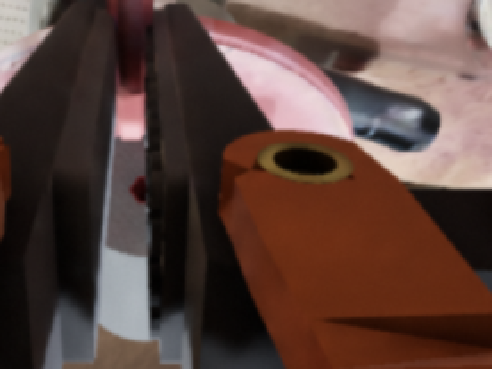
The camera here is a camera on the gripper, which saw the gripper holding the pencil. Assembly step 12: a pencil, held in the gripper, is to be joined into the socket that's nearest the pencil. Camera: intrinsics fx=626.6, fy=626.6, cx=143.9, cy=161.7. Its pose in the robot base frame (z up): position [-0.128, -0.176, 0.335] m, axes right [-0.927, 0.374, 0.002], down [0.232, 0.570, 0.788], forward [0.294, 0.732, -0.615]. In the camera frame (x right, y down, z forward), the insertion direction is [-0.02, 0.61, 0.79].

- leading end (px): (131, 126)
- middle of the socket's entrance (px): (148, 189)
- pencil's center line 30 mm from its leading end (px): (130, 31)
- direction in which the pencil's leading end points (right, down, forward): [-0.01, 0.48, 0.88]
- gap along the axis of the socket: 33 mm
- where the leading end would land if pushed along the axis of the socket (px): (131, 213)

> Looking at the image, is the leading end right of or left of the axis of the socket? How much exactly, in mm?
left, 4 mm

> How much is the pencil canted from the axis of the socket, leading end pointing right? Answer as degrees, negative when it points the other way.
0

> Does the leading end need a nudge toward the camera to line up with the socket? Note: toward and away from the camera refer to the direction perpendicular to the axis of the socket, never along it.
no

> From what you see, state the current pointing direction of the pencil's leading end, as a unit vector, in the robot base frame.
[0.38, 0.91, -0.16]

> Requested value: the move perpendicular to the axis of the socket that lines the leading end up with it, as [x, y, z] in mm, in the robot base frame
[-4.0, 1.7, -7.3]

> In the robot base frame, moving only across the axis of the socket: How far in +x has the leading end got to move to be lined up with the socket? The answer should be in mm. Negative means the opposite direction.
-4

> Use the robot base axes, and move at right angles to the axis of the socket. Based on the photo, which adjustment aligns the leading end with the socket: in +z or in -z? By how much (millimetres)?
-z, 7 mm

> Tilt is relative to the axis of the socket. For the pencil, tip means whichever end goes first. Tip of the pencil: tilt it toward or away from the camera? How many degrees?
Toward, 9°

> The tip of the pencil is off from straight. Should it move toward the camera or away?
toward
